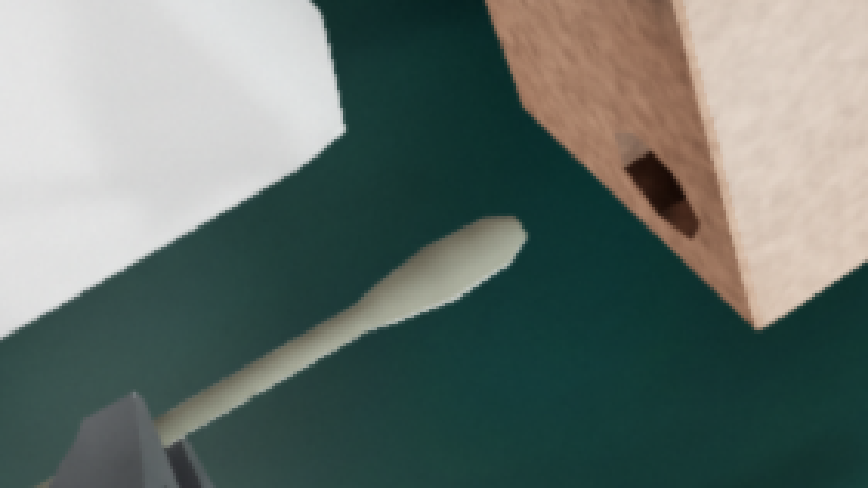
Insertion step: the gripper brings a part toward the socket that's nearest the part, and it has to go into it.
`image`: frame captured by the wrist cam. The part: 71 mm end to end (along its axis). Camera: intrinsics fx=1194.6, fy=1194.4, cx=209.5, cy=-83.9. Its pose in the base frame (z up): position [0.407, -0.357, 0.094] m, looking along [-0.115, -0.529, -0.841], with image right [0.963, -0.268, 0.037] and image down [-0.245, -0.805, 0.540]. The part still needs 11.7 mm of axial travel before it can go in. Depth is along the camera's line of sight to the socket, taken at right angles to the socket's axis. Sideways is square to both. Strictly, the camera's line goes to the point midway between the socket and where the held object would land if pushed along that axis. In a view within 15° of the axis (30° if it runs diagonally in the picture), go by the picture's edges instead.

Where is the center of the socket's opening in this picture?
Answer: (655, 183)

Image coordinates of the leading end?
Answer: (519, 226)

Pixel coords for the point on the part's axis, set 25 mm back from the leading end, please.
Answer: (239, 387)

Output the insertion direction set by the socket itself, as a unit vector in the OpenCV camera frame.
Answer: [0.86, -0.50, 0.11]

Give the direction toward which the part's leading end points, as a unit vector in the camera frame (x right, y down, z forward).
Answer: [0.88, -0.47, 0.08]

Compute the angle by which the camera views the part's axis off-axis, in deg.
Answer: 80°

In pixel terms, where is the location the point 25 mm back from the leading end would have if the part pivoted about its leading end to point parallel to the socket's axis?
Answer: (245, 399)

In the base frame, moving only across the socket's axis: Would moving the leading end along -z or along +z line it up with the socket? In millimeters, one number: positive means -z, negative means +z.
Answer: 0

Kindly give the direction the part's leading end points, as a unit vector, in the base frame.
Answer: [0.95, 0.10, -0.29]

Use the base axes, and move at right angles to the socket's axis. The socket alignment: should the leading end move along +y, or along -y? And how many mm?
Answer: -y, 4 mm

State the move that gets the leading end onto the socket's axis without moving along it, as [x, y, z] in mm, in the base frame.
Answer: [0.6, -3.6, 0.4]

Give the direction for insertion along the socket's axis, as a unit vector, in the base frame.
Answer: [0.94, 0.11, -0.33]

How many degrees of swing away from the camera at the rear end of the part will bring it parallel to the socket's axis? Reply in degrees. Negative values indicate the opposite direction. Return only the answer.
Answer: -1

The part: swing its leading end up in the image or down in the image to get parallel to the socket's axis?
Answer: Up

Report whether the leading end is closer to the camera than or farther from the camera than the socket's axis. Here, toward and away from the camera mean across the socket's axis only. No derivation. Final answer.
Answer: Closer

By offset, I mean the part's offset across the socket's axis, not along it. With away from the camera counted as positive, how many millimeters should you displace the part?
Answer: 3 mm
